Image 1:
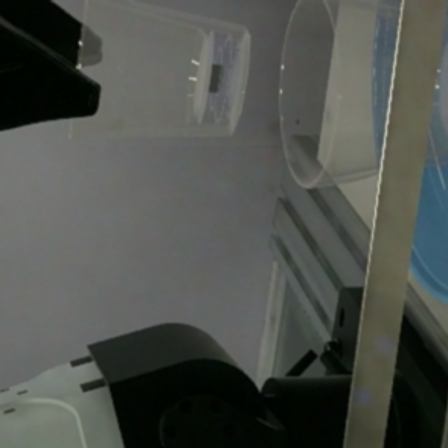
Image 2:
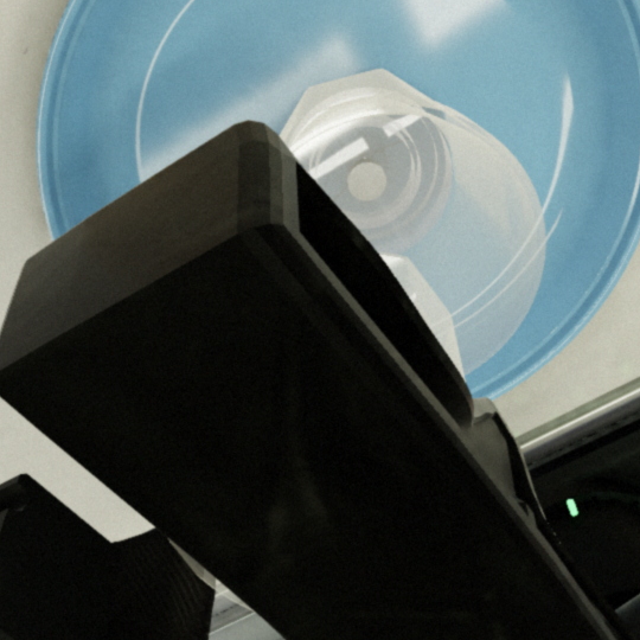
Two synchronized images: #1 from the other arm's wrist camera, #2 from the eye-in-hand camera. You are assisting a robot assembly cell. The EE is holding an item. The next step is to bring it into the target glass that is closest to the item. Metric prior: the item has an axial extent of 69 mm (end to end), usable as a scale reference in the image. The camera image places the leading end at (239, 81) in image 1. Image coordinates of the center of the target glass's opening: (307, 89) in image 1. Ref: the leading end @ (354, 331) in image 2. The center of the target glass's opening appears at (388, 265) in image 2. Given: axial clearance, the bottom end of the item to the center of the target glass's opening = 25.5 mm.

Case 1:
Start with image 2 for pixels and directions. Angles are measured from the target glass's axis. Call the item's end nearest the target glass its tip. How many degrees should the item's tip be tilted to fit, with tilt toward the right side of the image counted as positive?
-10°
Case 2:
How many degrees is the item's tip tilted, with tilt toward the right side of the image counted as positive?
10°
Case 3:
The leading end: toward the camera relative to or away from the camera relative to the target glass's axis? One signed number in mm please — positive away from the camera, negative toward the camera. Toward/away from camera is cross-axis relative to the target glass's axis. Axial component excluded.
3
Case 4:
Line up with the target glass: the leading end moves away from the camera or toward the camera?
toward
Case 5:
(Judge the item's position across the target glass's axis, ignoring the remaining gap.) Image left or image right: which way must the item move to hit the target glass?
Image right
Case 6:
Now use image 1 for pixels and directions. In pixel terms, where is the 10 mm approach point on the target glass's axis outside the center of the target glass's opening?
(283, 90)
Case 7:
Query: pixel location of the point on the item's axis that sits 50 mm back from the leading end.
(121, 69)
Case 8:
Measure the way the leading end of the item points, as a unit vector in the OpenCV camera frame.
[0.99, 0.12, -0.09]
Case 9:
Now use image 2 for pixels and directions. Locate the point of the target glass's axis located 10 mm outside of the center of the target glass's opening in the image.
(392, 282)
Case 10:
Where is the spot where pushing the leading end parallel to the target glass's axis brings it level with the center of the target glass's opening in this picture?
(347, 286)
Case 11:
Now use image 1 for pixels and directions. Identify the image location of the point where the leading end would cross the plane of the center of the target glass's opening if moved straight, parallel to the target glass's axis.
(300, 79)
